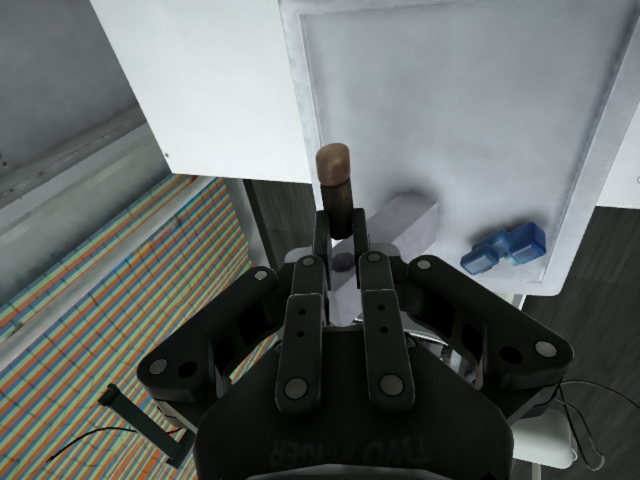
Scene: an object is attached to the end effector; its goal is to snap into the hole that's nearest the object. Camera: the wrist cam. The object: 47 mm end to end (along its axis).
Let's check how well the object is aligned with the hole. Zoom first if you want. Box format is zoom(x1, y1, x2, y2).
zoom(260, 120, 440, 300)
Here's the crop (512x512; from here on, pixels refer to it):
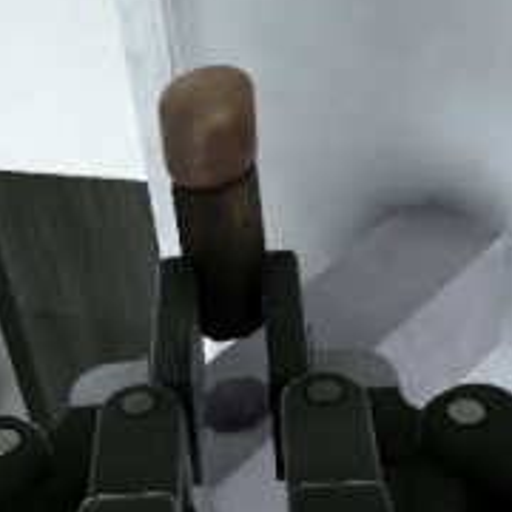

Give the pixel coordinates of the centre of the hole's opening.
(235, 404)

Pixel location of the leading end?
(233, 321)

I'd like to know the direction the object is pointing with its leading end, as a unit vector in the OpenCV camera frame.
[0.15, 0.76, 0.63]

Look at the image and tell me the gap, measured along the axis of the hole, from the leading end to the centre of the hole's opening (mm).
22.0

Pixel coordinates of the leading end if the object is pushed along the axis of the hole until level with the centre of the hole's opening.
(247, 408)

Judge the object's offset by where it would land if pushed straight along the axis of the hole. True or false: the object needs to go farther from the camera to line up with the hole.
True

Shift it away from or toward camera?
Away

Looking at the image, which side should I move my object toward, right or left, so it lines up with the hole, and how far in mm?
Left, 2.2 mm

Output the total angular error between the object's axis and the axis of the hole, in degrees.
1
